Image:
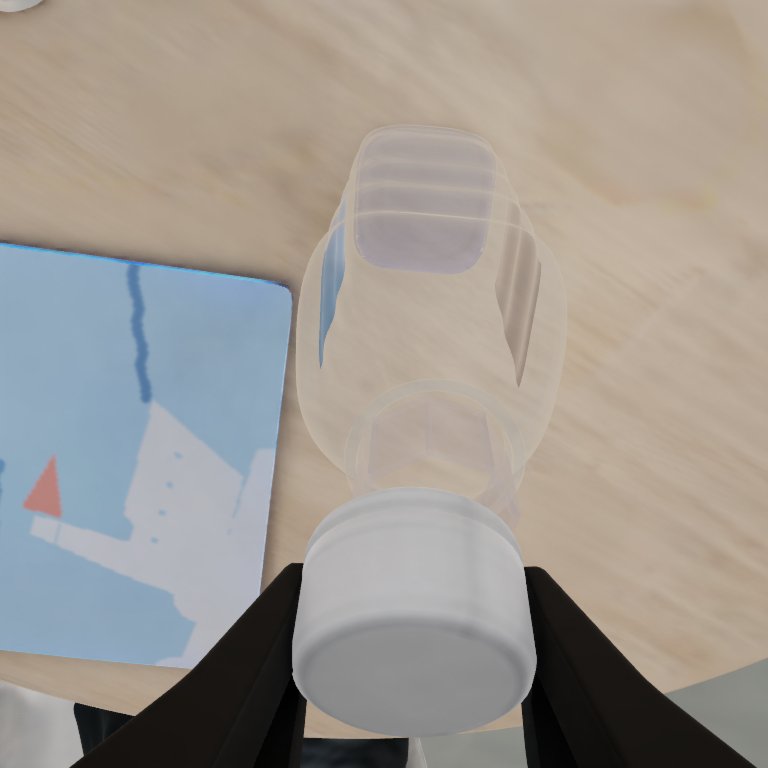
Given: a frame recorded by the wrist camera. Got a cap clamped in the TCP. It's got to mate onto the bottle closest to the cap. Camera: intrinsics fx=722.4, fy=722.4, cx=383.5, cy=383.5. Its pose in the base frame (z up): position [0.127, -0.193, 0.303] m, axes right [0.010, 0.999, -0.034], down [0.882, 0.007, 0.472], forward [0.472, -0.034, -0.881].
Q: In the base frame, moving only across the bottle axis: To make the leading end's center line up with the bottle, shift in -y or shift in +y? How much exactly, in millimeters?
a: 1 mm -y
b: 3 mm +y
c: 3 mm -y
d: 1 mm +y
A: b

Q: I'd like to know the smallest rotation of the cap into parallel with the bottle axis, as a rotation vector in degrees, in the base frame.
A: [-1, -11, 0]

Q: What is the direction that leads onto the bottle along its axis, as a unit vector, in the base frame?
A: [0.00, 0.00, -1.00]

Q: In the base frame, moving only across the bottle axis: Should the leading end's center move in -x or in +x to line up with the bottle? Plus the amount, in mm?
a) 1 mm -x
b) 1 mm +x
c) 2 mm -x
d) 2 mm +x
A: c

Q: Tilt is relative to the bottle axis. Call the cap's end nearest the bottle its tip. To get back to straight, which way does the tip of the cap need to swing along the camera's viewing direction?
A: Away from the camera

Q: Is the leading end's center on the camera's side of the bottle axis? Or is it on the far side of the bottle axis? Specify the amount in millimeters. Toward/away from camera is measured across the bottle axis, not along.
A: Far side, 1 mm

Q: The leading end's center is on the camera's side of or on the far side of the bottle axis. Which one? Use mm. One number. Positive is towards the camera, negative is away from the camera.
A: -1

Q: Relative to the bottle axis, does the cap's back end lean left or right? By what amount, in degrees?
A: Left, 1°
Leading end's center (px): (413, 551)
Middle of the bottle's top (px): (434, 520)
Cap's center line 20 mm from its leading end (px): (411, 674)
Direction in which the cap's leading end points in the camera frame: [0.04, -0.63, 0.78]
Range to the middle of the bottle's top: 11.7 cm
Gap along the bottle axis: 5 mm
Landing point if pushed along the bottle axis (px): (413, 528)
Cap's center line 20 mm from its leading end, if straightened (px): (413, 656)
